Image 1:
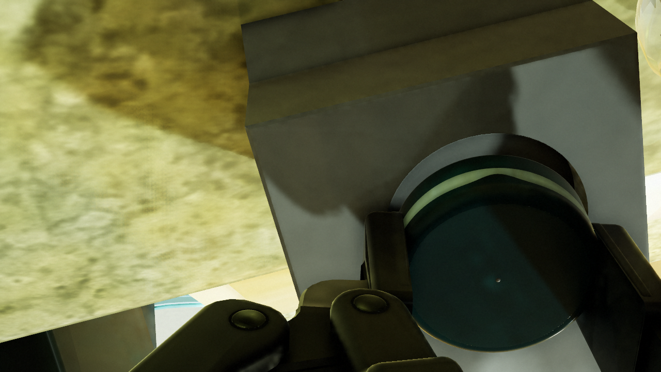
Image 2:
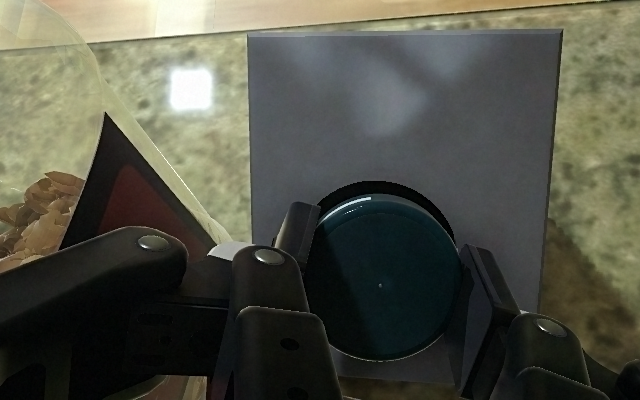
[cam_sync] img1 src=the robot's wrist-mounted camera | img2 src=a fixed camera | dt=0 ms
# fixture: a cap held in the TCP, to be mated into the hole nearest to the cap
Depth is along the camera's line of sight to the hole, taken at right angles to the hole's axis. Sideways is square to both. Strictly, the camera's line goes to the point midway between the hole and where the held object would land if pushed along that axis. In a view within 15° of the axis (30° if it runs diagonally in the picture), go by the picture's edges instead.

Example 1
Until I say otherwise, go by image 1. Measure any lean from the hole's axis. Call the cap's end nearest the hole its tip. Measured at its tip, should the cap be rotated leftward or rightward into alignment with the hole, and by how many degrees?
Leftward, 7°

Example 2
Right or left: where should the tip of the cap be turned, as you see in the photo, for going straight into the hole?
left

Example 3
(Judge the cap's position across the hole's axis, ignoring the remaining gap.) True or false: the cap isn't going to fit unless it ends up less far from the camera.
False

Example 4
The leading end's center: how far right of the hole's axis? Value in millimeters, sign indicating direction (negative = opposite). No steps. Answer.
-0.4
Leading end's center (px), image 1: (488, 237)
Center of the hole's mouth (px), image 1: (486, 227)
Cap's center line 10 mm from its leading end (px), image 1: (495, 266)
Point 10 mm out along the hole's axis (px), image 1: (497, 251)
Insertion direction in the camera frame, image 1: [-0.05, -0.46, 0.89]
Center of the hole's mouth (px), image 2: (375, 260)
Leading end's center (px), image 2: (376, 268)
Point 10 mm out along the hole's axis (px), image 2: (373, 272)
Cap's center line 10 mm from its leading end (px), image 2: (379, 279)
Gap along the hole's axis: 5.1 mm
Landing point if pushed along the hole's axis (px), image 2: (377, 262)
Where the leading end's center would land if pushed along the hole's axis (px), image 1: (483, 225)

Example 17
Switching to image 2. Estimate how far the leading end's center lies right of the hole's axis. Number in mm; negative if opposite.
0.7

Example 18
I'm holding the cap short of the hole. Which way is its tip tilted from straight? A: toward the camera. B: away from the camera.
B

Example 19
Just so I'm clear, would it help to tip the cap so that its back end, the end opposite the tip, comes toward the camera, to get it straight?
No
